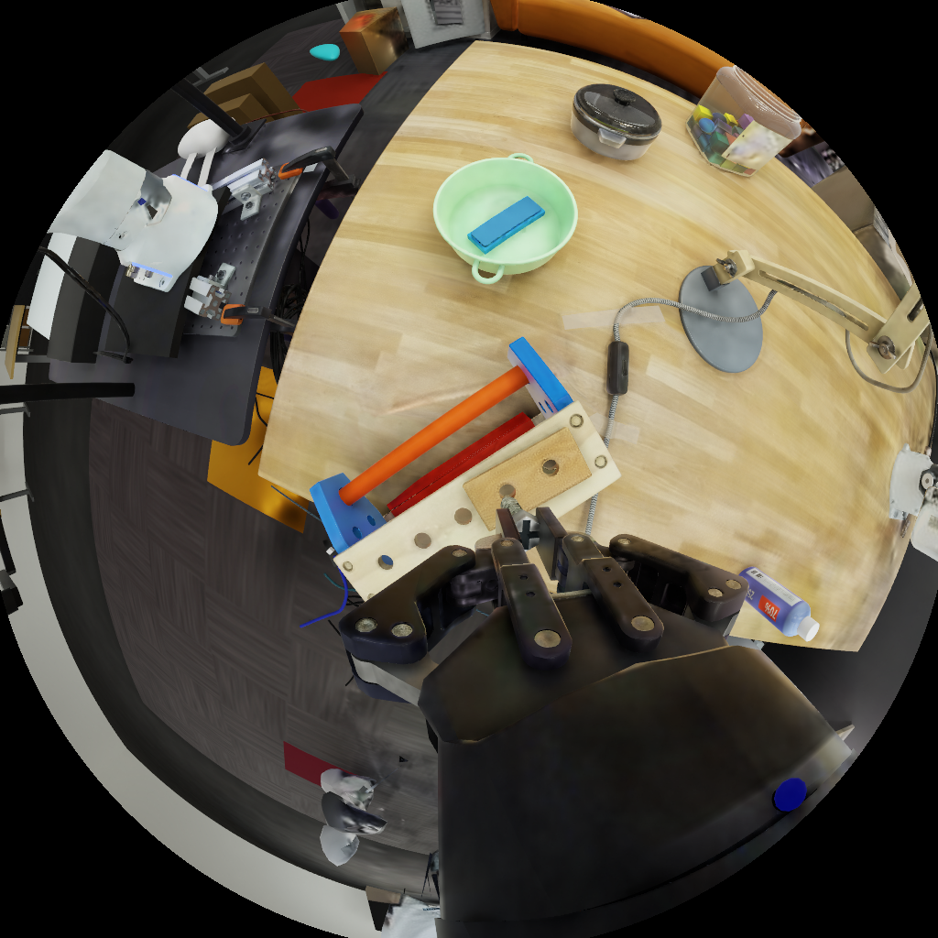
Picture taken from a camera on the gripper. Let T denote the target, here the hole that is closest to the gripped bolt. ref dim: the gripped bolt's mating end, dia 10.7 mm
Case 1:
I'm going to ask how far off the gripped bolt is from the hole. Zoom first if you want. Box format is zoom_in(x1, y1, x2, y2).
zoom_in(450, 470, 550, 570)
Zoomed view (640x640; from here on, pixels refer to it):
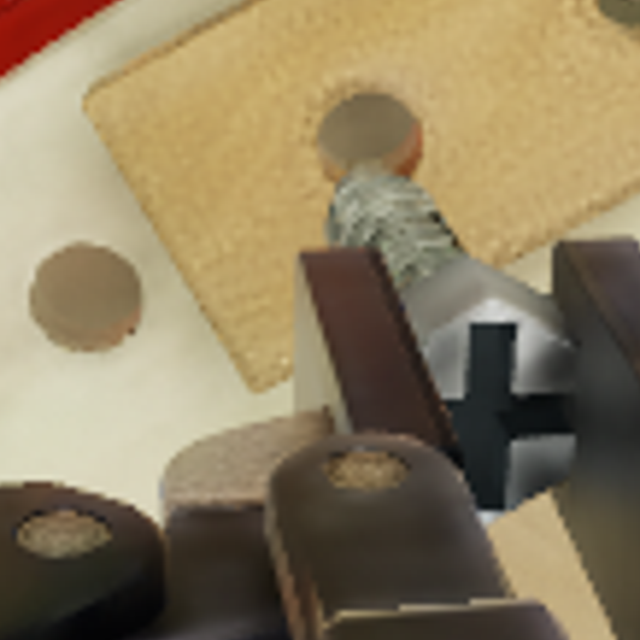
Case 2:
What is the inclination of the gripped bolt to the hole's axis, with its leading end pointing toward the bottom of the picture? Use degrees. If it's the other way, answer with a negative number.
-5
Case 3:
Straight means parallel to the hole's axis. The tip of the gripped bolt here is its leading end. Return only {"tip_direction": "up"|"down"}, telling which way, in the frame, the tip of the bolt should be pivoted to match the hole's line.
{"tip_direction": "down"}
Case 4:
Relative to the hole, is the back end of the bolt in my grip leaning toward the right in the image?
Yes
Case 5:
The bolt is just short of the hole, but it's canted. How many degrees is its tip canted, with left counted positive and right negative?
+9°
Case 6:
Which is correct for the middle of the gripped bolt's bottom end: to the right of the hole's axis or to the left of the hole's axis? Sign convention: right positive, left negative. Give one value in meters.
-0.001
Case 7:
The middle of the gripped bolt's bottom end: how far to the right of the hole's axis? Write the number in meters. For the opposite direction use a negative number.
-0.001
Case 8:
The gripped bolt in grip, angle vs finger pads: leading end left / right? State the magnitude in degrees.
left, 2°
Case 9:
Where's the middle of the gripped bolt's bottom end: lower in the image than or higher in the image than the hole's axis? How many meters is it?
higher, 0.003 m
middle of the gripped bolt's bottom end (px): (366, 198)
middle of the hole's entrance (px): (369, 143)
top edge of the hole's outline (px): (370, 91)
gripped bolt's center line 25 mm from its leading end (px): (418, 292)
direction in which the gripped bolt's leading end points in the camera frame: [-0.08, -0.24, 0.97]
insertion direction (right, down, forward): [0.08, -0.16, 0.98]
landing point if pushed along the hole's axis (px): (357, 121)
